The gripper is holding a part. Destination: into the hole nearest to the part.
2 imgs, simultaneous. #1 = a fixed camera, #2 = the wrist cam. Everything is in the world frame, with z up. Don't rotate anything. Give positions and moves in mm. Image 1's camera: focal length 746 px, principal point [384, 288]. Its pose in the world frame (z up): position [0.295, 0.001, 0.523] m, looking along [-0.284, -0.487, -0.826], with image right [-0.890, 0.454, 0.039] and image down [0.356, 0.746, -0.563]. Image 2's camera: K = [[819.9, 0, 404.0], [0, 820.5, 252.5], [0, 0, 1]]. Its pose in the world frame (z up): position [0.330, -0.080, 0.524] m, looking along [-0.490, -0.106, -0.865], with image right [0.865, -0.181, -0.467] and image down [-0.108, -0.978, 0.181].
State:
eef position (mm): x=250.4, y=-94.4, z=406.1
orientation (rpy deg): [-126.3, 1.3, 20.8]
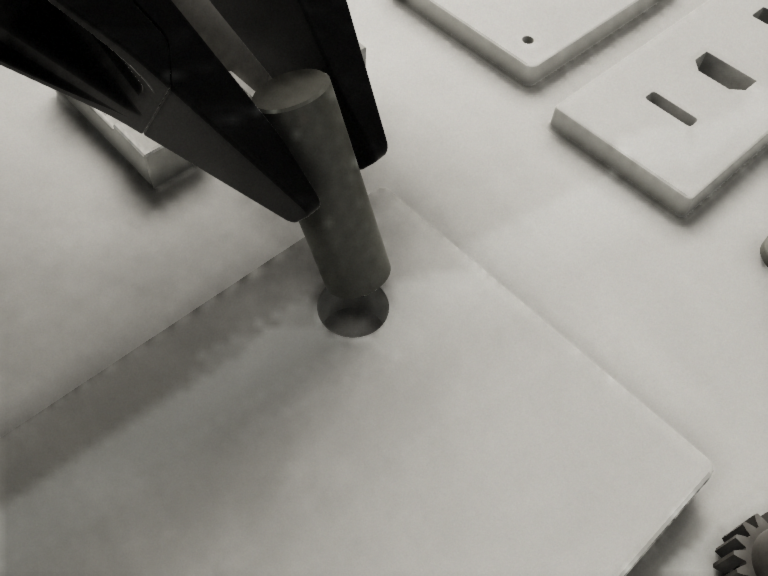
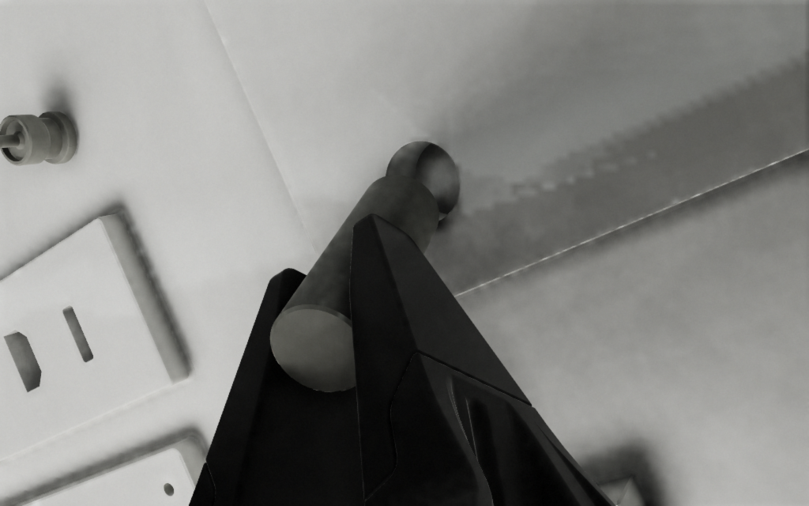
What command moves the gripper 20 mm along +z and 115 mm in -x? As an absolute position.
x=135.4, y=-94.4, z=426.1
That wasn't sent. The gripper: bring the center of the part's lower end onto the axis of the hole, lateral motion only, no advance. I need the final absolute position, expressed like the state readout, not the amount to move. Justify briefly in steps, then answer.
Now at x=250.4, y=-94.4, z=406.1
Move by x=3.5, y=4.7, z=0.0
x: 250.4 + 3.5 = 253.9
y: -94.4 + 4.7 = -89.7
z: 406.1 + 0.0 = 406.1
Answer: x=253.9, y=-89.7, z=406.1
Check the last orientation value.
[-126.3, 1.3, 20.8]
